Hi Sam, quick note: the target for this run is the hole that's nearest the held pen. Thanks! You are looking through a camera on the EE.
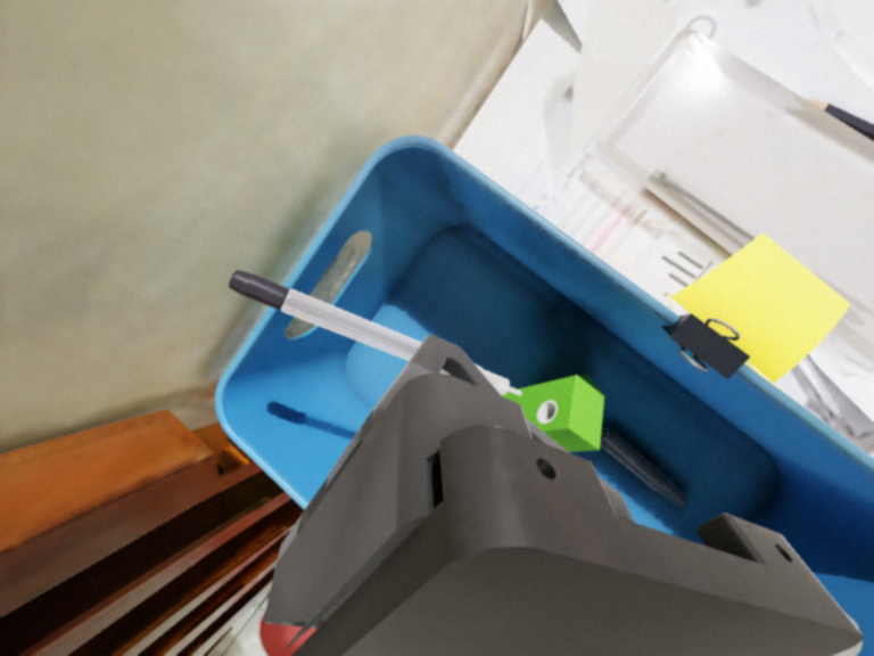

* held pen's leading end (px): x=521, y=393
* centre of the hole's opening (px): x=547, y=411
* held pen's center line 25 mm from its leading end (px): x=471, y=373
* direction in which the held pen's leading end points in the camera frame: [0.86, 0.37, 0.35]

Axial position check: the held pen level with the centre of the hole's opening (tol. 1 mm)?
no
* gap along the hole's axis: 18.2 mm
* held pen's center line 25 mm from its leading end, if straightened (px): x=477, y=362
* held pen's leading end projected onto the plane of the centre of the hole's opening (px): x=550, y=414

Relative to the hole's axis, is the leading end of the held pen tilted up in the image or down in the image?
up

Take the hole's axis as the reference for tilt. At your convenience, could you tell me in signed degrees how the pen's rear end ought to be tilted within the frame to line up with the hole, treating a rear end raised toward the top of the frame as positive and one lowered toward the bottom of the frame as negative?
+11.4°

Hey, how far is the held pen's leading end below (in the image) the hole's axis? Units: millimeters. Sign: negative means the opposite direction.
+0.1

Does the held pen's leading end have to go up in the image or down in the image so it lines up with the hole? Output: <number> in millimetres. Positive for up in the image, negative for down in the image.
+0.1

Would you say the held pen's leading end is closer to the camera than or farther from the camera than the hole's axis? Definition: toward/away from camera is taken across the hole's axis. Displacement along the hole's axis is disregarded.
closer

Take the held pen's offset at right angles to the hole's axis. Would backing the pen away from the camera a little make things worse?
No
